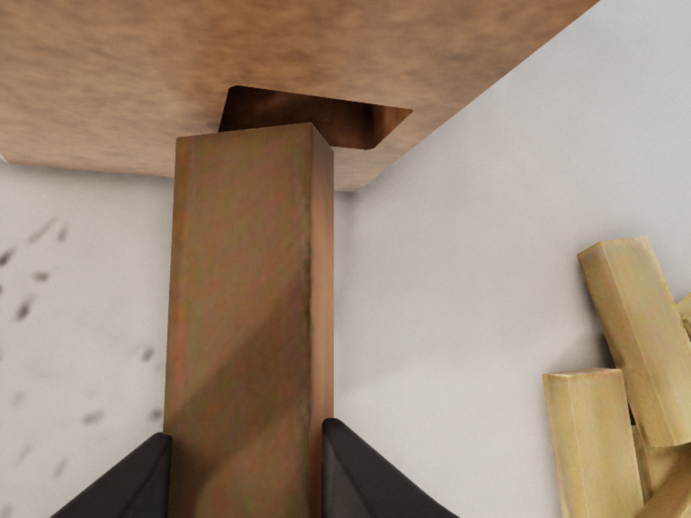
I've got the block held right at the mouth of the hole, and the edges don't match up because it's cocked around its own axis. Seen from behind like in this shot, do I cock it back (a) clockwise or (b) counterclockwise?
a
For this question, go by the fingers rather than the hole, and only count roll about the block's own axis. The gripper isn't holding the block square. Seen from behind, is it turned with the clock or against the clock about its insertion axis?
It's turned against the clock.
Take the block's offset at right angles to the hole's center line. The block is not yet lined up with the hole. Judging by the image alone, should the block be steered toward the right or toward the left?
Toward the right
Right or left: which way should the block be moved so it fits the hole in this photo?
right
